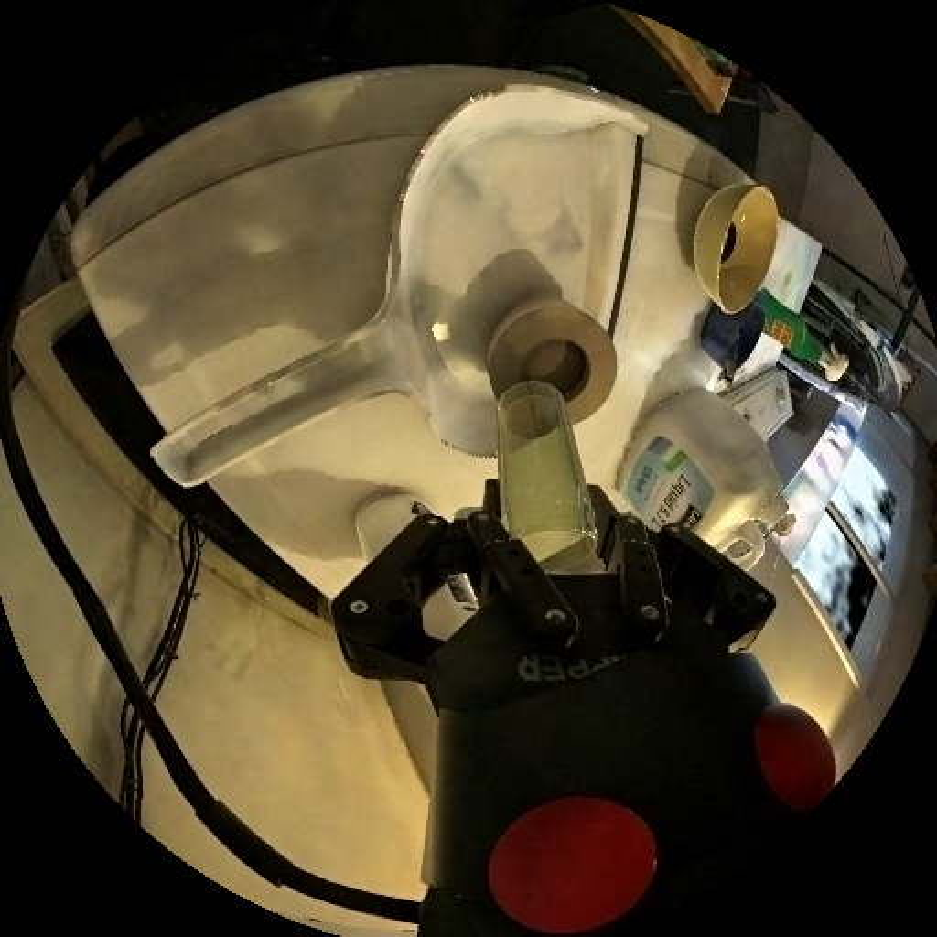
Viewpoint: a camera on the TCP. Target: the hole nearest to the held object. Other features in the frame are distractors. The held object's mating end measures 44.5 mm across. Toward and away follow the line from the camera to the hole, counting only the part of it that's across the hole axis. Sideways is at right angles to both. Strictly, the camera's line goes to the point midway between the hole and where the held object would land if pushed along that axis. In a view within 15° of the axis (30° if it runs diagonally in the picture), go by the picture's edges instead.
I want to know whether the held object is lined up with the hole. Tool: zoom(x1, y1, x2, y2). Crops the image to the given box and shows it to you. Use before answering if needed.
zoom(340, 280, 730, 670)
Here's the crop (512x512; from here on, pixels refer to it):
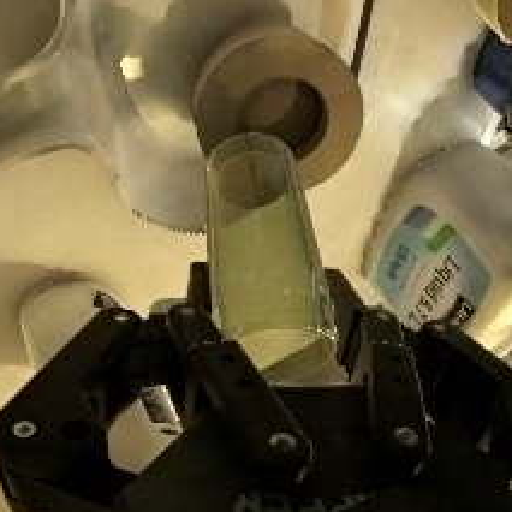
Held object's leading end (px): (250, 169)
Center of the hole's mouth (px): (282, 121)
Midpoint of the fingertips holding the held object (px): (262, 284)
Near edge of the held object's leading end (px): (234, 134)
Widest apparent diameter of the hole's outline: 94 px
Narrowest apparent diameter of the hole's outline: 87 px
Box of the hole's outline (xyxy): [235, 76, 328, 164]
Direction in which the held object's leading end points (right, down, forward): [0.04, -0.74, 0.67]
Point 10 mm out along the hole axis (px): (287, 129)
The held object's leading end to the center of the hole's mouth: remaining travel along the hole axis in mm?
Can't tell exactly at this size: roughly 0 to 22 mm. A closer look would settle it.
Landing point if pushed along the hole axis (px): (249, 164)
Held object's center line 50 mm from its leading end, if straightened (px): (266, 228)
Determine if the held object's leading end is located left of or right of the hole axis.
Left
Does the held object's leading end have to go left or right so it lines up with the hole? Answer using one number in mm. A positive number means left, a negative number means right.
-22.9
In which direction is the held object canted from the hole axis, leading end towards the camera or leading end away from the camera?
Towards
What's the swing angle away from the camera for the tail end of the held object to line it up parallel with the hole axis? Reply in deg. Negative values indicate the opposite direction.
-9
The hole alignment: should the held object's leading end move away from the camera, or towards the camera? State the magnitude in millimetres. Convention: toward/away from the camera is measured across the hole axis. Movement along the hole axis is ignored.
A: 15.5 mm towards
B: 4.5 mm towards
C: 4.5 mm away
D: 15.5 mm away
A
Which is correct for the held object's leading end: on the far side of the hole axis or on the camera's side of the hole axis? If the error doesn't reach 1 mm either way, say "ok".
Far side
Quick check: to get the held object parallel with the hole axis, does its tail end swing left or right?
Right
